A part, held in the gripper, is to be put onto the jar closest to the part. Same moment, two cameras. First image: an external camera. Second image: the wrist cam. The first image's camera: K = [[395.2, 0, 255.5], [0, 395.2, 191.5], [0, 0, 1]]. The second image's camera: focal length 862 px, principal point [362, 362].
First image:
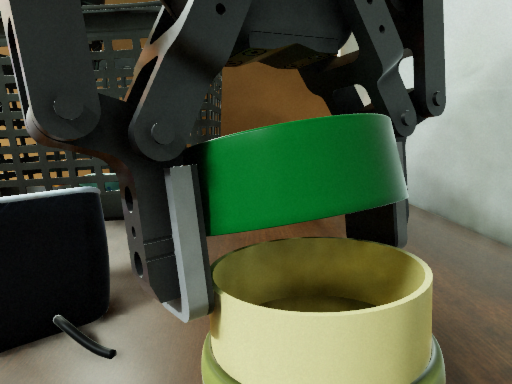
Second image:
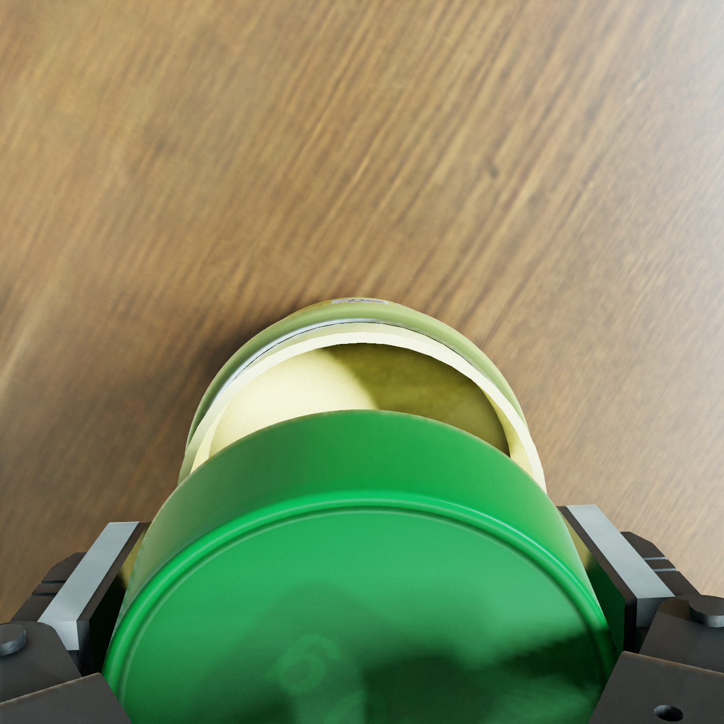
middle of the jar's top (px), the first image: [314, 265]
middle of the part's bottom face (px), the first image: [290, 215]
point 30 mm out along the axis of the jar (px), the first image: [311, 160]
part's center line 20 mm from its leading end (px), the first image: [279, 151]
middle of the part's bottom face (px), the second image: [357, 618]
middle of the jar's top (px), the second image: [361, 517]
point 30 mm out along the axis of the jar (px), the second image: [365, 587]
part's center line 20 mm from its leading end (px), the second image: [362, 711]
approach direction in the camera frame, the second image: [-0.02, -0.12, 0.99]
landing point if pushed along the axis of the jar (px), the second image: [356, 586]
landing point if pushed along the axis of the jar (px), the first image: [292, 255]

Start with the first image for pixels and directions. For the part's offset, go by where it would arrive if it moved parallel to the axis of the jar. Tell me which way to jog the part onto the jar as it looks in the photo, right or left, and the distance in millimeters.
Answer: Right, 6.5 millimeters

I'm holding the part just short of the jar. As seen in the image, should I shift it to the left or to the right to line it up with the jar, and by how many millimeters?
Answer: To the right, 6.5 mm

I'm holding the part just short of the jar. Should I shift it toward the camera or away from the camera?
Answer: I should shift it toward the camera.

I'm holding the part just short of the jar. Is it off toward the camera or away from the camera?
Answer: It's off away from the camera.

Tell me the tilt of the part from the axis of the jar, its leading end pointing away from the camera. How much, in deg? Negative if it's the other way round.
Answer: -9.1

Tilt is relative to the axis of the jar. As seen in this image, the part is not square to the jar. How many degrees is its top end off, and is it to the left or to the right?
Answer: 8.1 degrees, to the left

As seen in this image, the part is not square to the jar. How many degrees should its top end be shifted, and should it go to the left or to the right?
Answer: 8.1 degrees, to the right

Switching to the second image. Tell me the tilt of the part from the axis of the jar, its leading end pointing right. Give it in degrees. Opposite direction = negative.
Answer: -0.4
